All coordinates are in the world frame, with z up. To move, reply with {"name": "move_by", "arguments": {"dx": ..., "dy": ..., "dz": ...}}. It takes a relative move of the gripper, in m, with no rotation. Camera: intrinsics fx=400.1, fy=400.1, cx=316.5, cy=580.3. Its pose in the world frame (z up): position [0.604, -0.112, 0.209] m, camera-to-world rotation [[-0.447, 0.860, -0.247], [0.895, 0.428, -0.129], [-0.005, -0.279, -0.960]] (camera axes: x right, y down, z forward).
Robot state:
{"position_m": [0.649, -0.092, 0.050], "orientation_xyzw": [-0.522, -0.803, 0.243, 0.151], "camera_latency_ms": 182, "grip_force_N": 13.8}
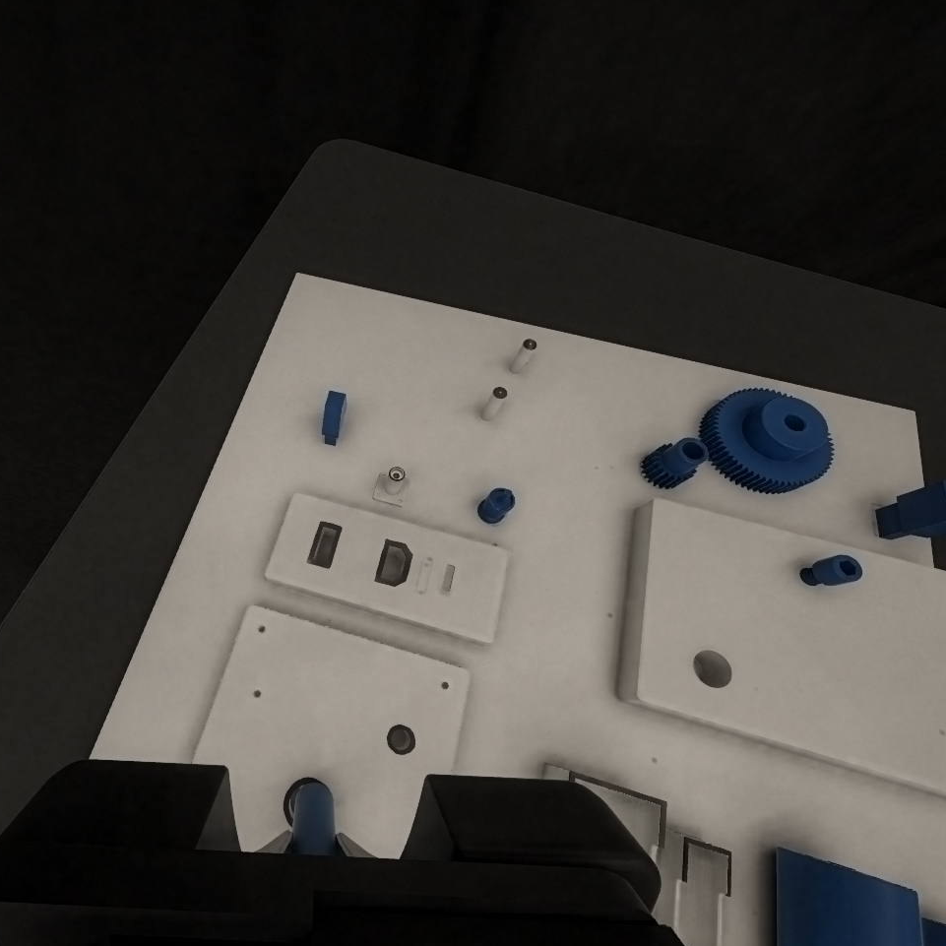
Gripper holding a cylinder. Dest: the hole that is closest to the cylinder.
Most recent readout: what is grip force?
13.8 N
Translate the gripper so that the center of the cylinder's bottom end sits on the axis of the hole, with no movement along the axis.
{"name": "move_by", "arguments": {"dx": 0.004, "dy": -0.001, "dz": 0.000}}
